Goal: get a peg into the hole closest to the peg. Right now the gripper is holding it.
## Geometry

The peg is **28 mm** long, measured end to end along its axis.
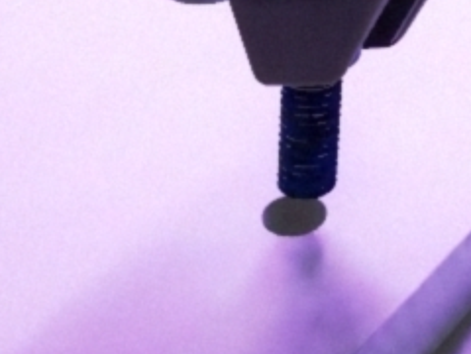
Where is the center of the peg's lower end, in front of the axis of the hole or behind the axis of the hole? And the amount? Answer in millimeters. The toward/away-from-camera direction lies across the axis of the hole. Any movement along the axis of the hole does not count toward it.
2.9 mm in front

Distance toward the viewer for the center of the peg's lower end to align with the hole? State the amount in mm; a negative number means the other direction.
-2.9

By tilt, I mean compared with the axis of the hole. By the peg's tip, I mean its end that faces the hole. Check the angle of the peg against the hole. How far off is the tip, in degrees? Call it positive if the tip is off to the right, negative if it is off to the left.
-5°

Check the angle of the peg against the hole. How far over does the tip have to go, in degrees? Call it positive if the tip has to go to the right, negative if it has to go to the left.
+5°

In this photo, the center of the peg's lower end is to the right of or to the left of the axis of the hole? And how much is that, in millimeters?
1.9 mm right

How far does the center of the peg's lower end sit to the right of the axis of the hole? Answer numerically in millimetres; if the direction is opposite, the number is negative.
+1.9

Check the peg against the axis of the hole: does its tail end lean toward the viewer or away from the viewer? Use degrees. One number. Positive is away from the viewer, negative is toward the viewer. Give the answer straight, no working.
+2

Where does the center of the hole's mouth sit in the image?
[294, 214]

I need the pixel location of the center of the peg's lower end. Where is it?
[306, 184]

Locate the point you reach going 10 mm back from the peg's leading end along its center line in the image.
[310, 119]

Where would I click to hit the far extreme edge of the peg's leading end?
[305, 167]

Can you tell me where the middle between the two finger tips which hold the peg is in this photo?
[335, 62]

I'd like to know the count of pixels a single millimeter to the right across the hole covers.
7.3

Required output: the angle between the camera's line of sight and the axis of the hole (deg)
52

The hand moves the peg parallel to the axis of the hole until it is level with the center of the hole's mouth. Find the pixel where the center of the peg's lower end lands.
[309, 226]

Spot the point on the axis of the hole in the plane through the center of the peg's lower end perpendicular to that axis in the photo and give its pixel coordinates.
[291, 172]
